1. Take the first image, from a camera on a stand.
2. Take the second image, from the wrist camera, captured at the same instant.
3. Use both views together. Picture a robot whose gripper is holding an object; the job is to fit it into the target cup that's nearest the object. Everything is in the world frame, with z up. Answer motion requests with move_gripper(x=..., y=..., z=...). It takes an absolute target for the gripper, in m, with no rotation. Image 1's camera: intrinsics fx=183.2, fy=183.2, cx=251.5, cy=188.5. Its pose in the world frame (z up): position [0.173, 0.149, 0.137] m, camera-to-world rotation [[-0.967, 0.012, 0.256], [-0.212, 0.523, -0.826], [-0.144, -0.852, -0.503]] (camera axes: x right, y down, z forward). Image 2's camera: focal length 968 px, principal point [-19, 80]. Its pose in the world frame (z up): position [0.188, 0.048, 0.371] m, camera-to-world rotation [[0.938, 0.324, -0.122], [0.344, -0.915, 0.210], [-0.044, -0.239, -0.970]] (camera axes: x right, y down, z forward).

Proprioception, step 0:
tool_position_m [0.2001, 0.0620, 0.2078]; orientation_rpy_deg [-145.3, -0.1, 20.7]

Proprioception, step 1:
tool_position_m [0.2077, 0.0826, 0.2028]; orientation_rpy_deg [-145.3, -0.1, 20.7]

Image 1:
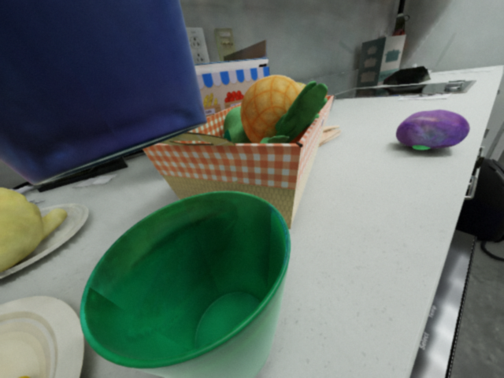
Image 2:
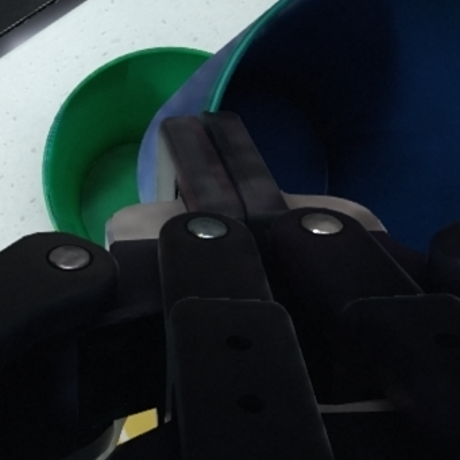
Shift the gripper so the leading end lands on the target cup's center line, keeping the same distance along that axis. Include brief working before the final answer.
Now at [0.2077, 0.0826, 0.2028]
Move by [-0.0102, 0.0028, 0.0000]
x: 0.2077 - 0.0102 = 0.1975
y: 0.0826 + 0.0028 = 0.0854
z: 0.2028 + 0.0000 = 0.2028
=> move_gripper(x=0.1975, y=0.0854, z=0.2028)

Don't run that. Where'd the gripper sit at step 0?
[0.2001, 0.0620, 0.2078]
